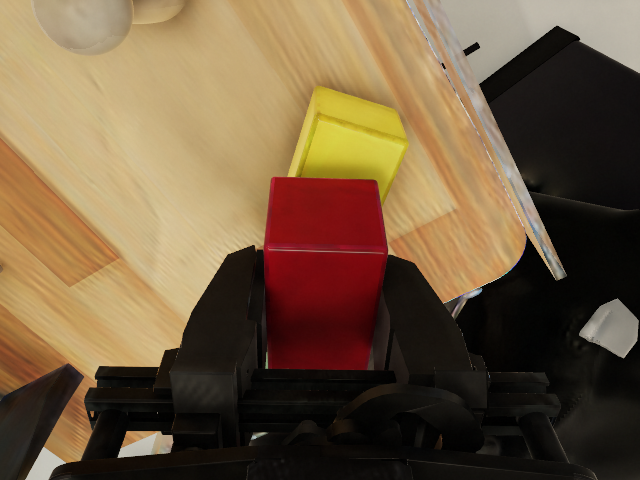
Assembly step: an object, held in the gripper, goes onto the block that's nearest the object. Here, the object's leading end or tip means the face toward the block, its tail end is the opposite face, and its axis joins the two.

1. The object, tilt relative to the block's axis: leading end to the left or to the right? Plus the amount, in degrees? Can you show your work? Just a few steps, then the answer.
Leading end at (319, 255)
20 mm back along its center line: (320, 304)
If it were straight, that would be at (320, 295)
The difference has a component of 0.0 px to the right
At about 3.53 px/mm, that's 0.0 / 3.53 = 0.0 mm
Its tail end leans asin(0.0 / 20) = 0° that way
=> 0 deg
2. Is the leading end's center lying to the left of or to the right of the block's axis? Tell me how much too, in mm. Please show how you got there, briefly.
Leading end at (319, 255), block at (331, 216)
Gap along the axis ≈ 7.2 mm
Pushed straight on, it lands at (319, 243)
Its miss has a component of 12.3 px to the left
Scale that way ≈ 3.13 px/mm
Offset = 12.3 / 3.13 = 3.9 mm
=> Left, 3.9 mm
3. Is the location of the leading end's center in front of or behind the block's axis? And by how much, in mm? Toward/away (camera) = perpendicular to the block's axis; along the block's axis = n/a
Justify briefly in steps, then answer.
Leading end at (319, 255), block at (331, 216)
Gap along the axis ≈ 7.2 mm
Pushed straight on, it lands at (319, 243)
Its miss has a component of 26.6 px away from the viewer
Scale that way ≈ 2.67 px/mm
Offset = 26.6 / 2.67 = 10.0 mm
=> Behind, 10.0 mm
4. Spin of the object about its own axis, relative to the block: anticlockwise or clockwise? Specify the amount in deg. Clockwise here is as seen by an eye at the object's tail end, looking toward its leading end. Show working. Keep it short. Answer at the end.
Across its leading end, its midline runs from (272, 254) to (366, 257)
Matched to the block, that would run from (273, 245) to (364, 265)
So it's rolled about 15° anticlockwise
=> Anticlockwise, 15 deg
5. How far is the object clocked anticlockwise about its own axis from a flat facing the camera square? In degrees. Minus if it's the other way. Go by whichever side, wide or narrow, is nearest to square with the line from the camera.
-3
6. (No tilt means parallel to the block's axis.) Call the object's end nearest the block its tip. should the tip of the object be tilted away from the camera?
yes
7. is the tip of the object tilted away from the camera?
no
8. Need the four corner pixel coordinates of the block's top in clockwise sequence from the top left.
(314, 113), (411, 142), (344, 299), (262, 279)
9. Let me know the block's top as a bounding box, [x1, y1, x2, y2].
[262, 113, 411, 299]
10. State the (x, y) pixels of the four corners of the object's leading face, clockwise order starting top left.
(270, 174), (378, 177), (358, 319), (273, 318)
